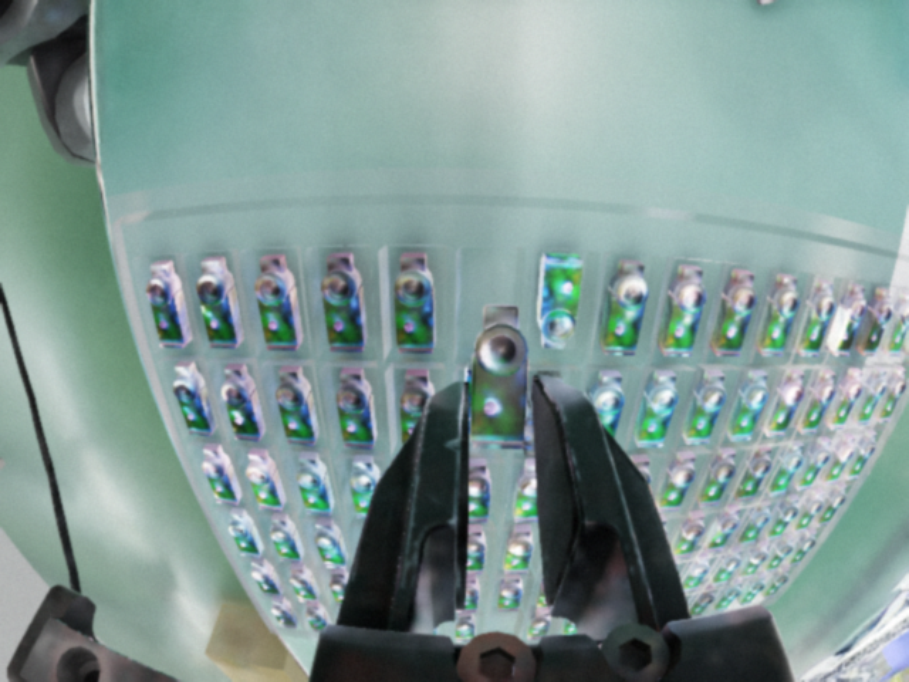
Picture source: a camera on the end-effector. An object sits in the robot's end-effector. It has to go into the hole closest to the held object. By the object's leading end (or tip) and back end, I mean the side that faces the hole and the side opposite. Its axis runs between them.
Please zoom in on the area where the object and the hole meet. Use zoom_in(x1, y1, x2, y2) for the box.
zoom_in(280, 150, 620, 490)
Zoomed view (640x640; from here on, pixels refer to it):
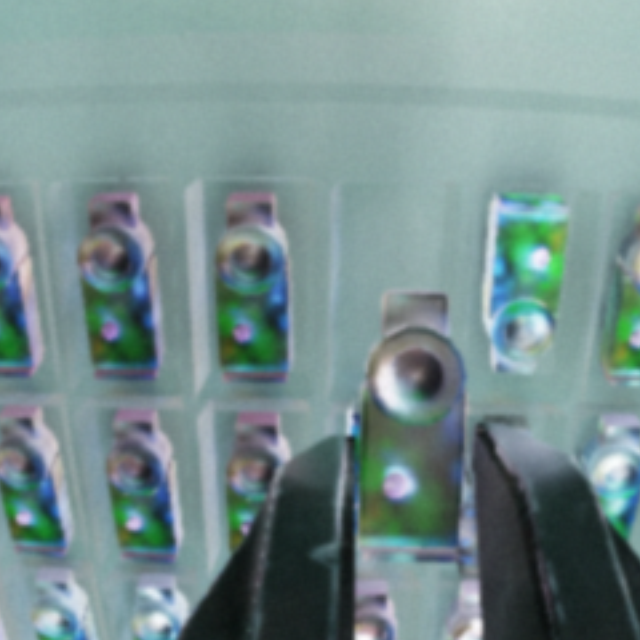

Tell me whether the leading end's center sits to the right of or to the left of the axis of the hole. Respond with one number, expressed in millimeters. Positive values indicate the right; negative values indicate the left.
-0.2

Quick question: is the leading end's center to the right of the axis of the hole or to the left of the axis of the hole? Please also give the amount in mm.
0.2 mm left

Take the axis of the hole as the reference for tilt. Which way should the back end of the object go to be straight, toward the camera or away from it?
Away from the camera, by 21°.

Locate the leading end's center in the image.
(410, 419)

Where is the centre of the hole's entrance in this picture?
(391, 298)

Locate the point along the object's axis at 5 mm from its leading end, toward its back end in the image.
(412, 426)

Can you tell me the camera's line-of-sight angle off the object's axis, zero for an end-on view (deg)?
11

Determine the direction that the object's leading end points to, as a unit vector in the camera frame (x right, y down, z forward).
[0.04, -0.11, 0.99]

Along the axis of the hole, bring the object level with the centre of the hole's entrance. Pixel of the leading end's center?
(390, 297)

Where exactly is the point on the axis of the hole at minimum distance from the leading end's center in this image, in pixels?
(412, 420)
